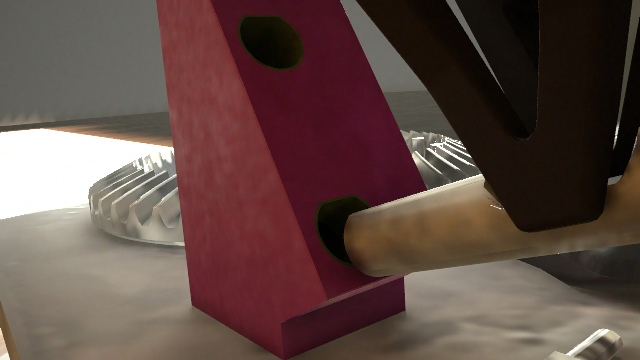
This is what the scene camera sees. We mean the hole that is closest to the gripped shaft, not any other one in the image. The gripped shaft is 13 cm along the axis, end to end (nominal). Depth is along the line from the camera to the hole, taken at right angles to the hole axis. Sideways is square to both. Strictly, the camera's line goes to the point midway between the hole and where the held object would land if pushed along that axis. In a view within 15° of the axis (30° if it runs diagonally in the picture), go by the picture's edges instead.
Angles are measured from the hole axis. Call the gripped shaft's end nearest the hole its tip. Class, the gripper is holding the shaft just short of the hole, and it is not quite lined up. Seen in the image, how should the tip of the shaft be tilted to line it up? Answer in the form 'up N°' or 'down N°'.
down 10°
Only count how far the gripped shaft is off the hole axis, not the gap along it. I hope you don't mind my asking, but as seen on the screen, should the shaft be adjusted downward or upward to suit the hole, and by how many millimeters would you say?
Upward, 6 mm
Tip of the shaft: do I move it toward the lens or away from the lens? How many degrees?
Toward the lens, 5°
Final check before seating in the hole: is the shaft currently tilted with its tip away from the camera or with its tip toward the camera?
It is tilted with its tip 5° away from the camera.
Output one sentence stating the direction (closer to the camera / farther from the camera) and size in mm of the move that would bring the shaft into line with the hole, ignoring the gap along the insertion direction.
Move it 1 mm closer to the camera.
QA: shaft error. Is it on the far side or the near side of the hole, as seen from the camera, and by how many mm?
Far side, 1 mm
